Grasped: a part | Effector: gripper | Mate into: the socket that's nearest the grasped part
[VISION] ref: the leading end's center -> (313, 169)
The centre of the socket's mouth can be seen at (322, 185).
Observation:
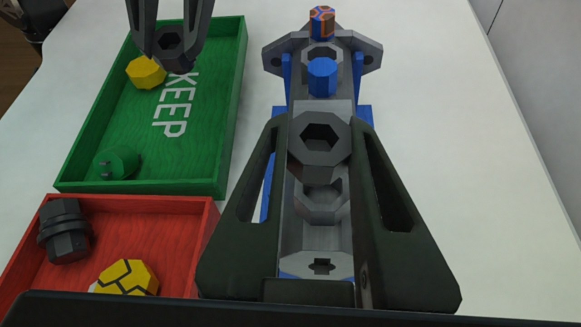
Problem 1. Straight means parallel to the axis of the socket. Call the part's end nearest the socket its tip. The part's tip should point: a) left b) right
b
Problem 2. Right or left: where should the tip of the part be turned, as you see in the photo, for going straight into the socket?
right
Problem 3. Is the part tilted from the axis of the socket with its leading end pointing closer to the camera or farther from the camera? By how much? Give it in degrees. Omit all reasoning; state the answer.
1° farther
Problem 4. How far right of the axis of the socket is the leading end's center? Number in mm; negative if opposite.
-3.9
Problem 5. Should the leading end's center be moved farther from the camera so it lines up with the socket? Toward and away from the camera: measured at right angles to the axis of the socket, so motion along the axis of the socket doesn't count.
yes
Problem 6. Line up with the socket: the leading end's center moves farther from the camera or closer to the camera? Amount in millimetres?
3.1 mm farther
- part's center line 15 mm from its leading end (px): (317, 147)
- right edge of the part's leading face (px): (334, 170)
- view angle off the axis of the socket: 32°
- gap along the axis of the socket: 17.6 mm
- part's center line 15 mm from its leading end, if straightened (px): (313, 146)
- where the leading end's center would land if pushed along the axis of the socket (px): (313, 191)
